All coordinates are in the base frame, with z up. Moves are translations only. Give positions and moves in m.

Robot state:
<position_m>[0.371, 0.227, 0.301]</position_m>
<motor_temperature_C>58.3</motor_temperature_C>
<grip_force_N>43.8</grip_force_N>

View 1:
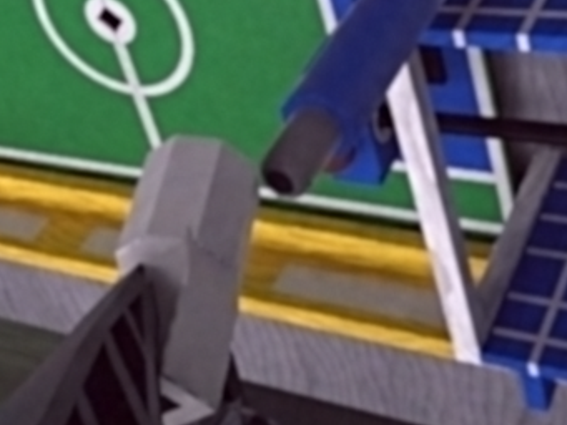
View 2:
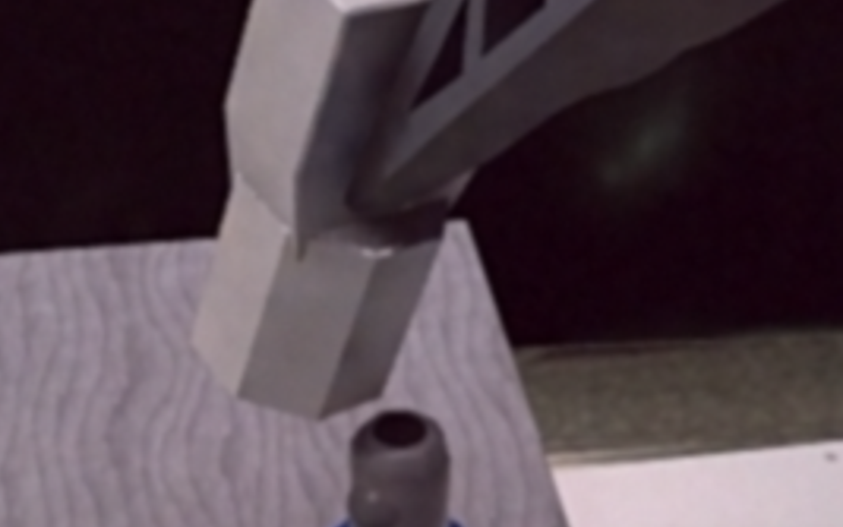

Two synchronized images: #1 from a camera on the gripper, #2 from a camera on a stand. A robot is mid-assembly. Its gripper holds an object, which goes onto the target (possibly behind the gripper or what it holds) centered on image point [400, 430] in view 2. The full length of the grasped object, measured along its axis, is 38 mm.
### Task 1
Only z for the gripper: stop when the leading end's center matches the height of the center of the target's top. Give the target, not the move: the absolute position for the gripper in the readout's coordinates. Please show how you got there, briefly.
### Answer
Now at [0.371, 0.227, 0.301]
Move by [0.000, 0.000, -0.006]
x: 0.371 + 0.000 = 0.371
y: 0.227 + 0.000 = 0.227
z: 0.301 - 0.006 = 0.295
So: [0.371, 0.227, 0.295]

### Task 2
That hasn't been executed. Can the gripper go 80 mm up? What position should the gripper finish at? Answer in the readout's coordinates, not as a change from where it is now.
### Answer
[0.371, 0.227, 0.381]
